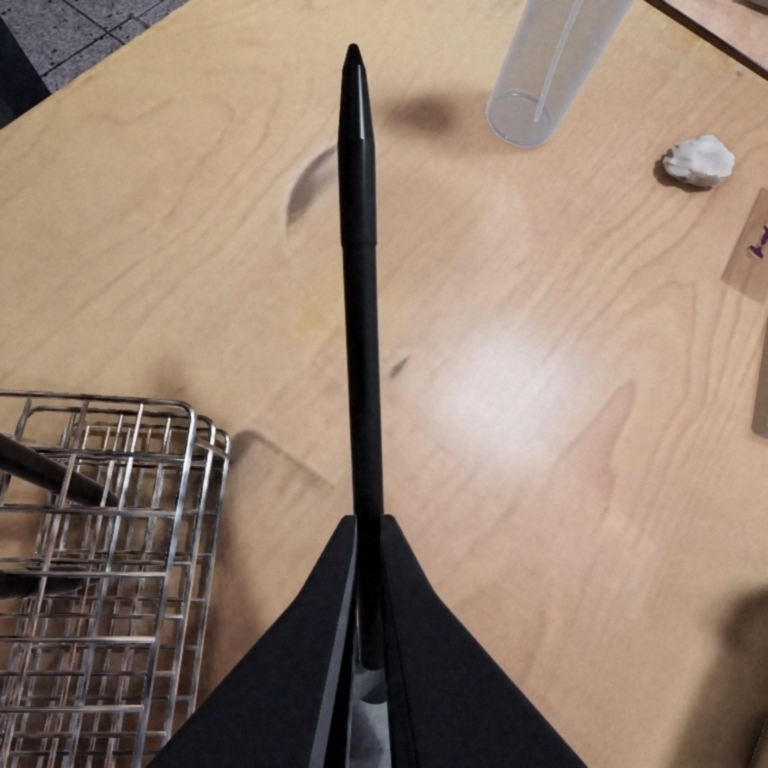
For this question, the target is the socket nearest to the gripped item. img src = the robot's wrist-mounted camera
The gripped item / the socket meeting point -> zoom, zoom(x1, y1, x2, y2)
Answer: zoom(270, 548, 490, 768)
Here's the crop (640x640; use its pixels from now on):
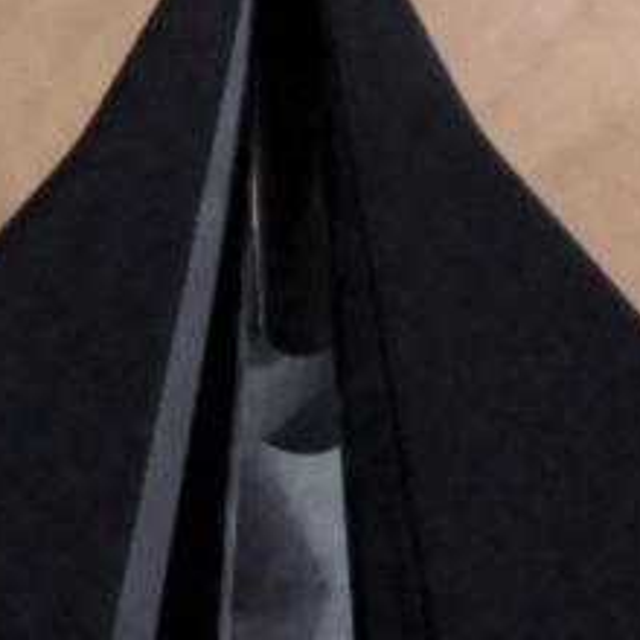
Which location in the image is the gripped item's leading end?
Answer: (302, 328)
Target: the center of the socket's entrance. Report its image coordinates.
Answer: (296, 389)
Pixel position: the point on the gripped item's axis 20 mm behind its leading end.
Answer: (296, 127)
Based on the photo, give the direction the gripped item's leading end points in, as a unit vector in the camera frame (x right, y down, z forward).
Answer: [0.02, 0.99, 0.16]
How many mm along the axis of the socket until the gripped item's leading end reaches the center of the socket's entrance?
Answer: 2.0 mm
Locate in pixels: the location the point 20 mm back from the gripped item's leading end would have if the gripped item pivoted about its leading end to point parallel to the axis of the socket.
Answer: (345, 144)
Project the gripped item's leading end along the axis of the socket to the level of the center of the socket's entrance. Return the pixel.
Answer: (298, 345)
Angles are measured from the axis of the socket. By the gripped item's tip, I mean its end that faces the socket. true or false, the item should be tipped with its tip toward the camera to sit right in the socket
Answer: false
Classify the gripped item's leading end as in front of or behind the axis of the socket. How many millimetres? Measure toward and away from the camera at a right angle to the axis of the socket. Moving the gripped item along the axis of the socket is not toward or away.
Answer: 4.4 mm behind
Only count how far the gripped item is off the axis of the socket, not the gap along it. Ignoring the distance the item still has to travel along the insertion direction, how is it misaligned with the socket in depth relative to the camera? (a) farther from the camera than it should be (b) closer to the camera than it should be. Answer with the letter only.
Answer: a
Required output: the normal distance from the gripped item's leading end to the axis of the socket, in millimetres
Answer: 4.5
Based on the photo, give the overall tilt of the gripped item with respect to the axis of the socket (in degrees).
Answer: 13
